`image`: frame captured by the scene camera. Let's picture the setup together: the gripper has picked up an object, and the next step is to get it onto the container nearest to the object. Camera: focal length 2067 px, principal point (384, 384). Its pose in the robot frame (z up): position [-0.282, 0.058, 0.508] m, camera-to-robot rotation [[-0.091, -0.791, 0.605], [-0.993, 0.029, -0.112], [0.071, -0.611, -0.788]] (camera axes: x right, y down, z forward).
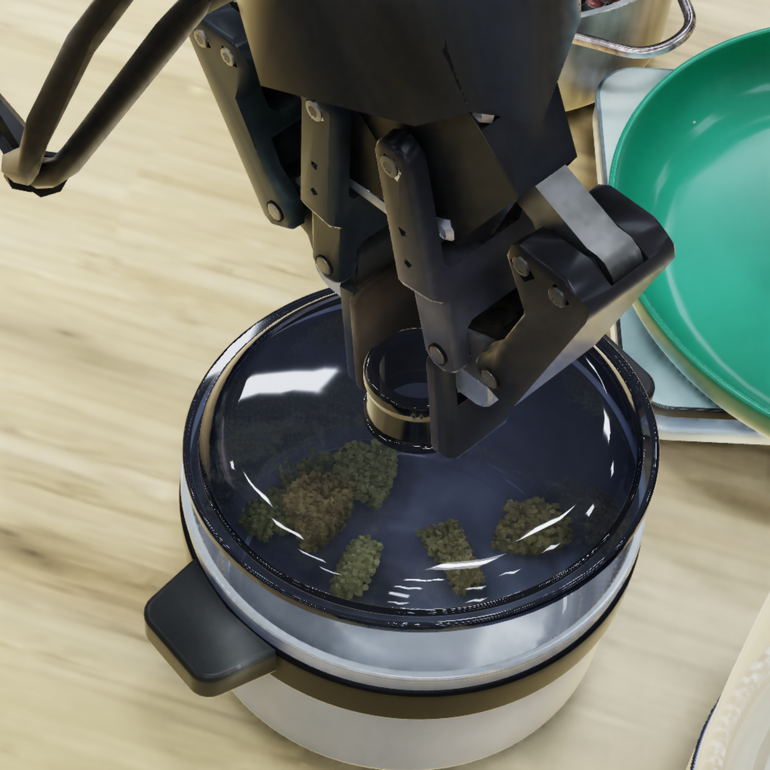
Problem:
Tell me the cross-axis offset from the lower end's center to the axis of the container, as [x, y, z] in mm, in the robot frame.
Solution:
[-0.8, 0.4, 0.0]
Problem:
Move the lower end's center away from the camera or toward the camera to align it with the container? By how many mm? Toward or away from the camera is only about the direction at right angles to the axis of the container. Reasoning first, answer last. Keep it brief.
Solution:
Lower end at (420, 442), container at (415, 474)
Gap along the axis ≈ 13.3 mm
Pushed straight on, it lands at (416, 471)
Its miss has a component of 2.5 px away from the camera
Scale that way ≈ 3.06 px/mm
Offset = 2.5 / 3.06 = 0.8 mm
So: Toward, 0.8 mm
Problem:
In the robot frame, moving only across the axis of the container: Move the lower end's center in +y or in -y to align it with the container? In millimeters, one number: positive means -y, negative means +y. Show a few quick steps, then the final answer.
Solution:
Move right ≈ -0.2 mm, along [-0.22, -0.98, 0.00]
Move away from the camera ≈ -0.8 mm, along [0.98, -0.22, 0.00]
y: -0.2 × -0.98 + -0.8 × -0.22 = 0.4 mm
So: -0.4
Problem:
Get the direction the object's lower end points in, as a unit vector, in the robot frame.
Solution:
[-0.12, -0.07, -0.99]
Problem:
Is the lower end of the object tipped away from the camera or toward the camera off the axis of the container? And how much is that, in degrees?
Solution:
Toward, 6 degrees
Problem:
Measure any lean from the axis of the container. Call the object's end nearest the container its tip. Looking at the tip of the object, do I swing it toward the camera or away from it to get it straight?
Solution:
Away
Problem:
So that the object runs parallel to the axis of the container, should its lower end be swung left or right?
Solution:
Left
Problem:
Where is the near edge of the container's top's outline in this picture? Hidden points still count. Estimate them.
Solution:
(385, 677)
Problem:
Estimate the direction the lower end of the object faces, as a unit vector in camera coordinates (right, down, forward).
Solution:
[0.01, 0.70, 0.72]
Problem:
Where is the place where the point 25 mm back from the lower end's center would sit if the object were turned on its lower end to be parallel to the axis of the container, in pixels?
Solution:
(428, 384)
